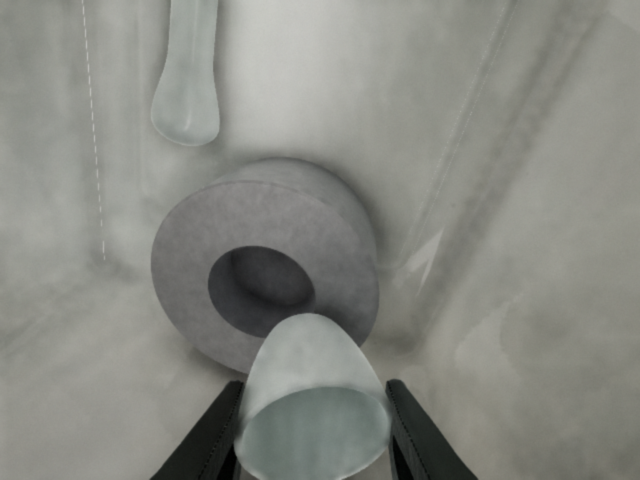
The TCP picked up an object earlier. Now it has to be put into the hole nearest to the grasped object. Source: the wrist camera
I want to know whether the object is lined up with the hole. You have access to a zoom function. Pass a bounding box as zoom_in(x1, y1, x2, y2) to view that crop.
zoom_in(90, 120, 450, 480)
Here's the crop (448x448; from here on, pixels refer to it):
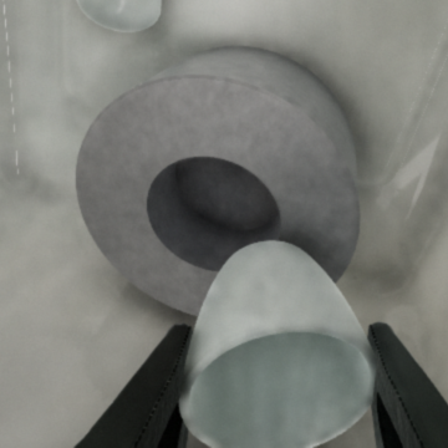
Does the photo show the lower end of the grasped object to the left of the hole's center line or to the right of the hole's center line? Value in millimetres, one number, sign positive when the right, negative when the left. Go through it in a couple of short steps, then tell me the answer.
Leading end at (267, 275), hole at (212, 218)
Gap along the axis ≈ 4.9 mm
Pushed straight in, it lands at (269, 264)
Its miss has a component of 69.4 px to the right
Scale that way ≈ 3.22 px/mm
Offset = 69.4 / 3.22 = 21.6 mm
Answer: 21.6
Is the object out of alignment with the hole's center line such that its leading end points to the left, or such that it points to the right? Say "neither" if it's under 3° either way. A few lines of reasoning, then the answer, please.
Leading end at (267, 275)
30 mm back along its center line: (278, 366)
If it were straight, that would be at (245, 366)
The difference has a component of 31.8 px to the right
At about 4.24 px/mm, that's 31.8 / 4.24 = 7.5 mm
Its back end leans asin(7.5 / 30) = 14° that way, so its leading end points to the left
Answer: Left
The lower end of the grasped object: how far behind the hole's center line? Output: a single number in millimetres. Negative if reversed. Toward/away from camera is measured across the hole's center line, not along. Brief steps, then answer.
Leading end at (267, 275), hole at (212, 218)
Gap along the axis ≈ 4.9 mm
Pushed straight in, it lands at (269, 264)
Its miss has a component of 23.9 px away from the viewer
Scale that way ≈ 2.53 px/mm
Offset = 23.9 / 2.53 = 9.4 mm
Answer: 9.4
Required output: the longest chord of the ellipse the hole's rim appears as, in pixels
138
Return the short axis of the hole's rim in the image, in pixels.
110
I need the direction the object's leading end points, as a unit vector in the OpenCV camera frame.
[-0.14, -0.42, 0.90]
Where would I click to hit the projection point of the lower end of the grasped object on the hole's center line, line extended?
(207, 228)
